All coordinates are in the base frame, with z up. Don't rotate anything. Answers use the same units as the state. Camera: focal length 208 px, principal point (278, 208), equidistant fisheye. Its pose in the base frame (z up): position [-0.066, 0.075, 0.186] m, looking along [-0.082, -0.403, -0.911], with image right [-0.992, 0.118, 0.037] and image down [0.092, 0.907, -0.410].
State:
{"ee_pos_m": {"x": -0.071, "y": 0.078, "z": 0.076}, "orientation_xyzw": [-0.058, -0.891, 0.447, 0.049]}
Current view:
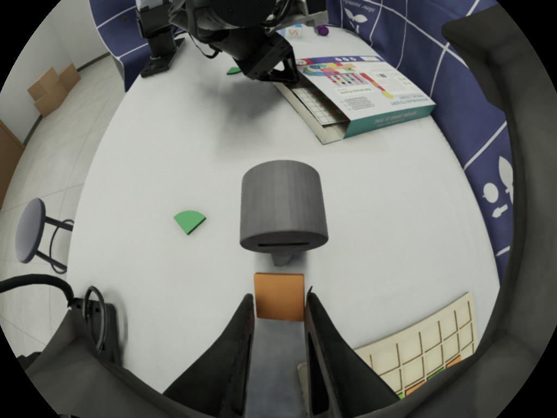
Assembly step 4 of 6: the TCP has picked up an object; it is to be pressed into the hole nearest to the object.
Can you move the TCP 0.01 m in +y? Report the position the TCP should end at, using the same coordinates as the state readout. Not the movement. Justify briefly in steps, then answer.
Now at {"x": -0.071, "y": 0.078, "z": 0.076}
Move by {"x": 0.000, "y": 0.010, "z": 0.000}
x: -0.071 + 0.000 = -0.071
y: 0.078 + 0.010 = 0.088
z: 0.076 + 0.000 = 0.076
Final answer: {"x": -0.071, "y": 0.088, "z": 0.076}

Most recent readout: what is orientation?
[-0.058, -0.891, 0.447, 0.049]
